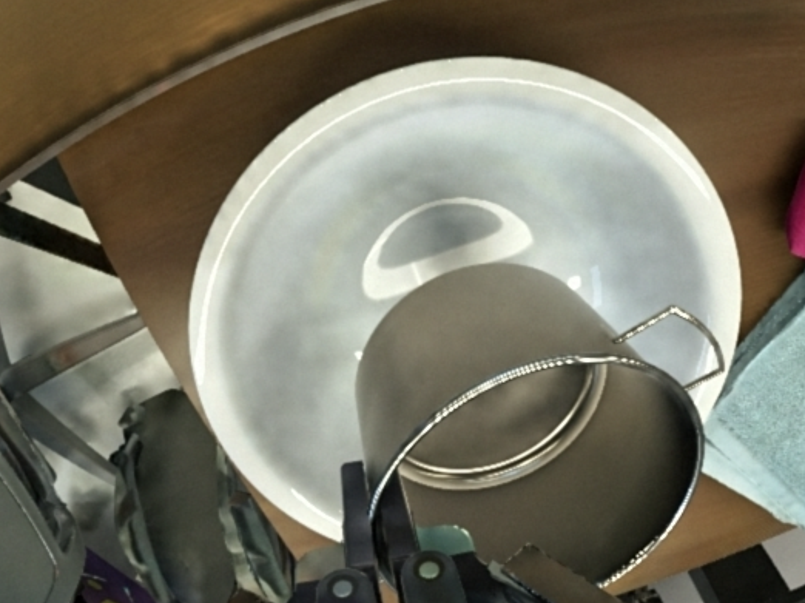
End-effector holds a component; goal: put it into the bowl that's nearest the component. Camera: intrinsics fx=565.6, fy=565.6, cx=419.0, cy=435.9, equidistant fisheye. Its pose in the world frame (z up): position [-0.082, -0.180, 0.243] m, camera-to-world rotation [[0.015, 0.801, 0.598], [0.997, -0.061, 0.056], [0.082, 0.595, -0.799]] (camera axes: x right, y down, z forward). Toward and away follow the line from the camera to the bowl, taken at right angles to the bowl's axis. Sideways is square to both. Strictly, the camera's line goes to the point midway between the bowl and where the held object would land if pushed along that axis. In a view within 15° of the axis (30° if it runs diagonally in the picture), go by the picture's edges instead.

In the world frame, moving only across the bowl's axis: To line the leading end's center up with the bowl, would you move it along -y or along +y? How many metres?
0.002 m +y
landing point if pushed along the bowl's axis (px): (480, 373)
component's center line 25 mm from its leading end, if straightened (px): (497, 423)
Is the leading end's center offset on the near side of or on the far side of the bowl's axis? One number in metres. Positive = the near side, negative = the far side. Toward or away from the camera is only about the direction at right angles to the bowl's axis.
-0.003
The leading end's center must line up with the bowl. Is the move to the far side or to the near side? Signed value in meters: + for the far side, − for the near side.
-0.003
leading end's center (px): (483, 382)
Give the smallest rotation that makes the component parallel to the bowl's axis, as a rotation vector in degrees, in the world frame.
[5, -1, 0]
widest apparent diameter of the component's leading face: 253 px
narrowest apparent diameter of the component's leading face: 207 px
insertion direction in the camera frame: [-0.08, -0.60, 0.80]
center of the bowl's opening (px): (485, 364)
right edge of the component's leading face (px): (598, 335)
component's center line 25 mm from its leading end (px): (504, 423)
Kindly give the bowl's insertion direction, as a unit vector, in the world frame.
[0.00, 0.00, -1.00]
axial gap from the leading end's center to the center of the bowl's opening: 0.006 m
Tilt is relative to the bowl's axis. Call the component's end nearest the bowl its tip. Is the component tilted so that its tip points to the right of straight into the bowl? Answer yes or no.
no
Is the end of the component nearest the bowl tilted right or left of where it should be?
left
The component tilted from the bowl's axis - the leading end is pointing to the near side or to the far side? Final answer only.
near side
